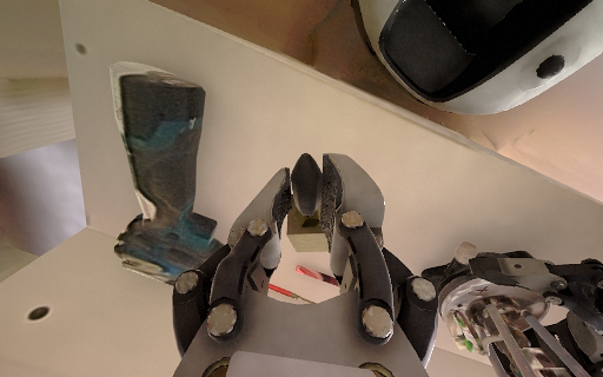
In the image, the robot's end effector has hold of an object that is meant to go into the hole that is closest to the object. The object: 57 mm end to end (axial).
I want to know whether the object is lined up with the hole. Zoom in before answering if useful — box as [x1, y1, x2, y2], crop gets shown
[240, 110, 360, 230]
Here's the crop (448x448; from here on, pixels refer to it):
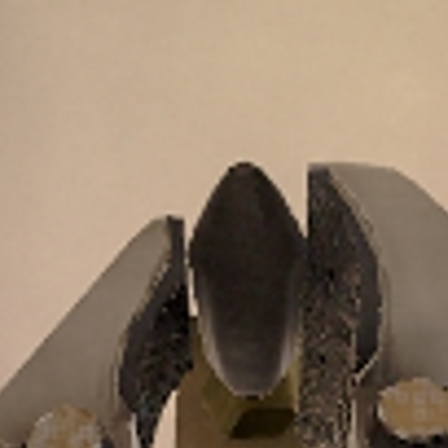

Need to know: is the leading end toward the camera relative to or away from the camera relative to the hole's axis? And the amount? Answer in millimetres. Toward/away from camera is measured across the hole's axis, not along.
0.5 mm toward

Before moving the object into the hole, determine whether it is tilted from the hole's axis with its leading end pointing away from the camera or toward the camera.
toward

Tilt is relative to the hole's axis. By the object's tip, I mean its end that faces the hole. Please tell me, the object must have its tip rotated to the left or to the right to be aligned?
To the right.

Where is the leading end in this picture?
(252, 389)

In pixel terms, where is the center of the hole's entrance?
(253, 392)

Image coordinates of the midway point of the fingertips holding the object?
(247, 227)

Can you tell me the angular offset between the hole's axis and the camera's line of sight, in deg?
25

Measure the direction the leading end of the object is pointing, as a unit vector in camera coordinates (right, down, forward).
[0.04, 0.65, 0.76]

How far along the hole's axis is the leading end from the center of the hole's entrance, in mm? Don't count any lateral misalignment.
2.7 mm

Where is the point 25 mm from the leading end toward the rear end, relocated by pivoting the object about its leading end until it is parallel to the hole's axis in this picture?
(235, 328)

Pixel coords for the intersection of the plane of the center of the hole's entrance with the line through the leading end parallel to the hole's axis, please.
(253, 394)

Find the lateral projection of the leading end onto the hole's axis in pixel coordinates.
(252, 386)
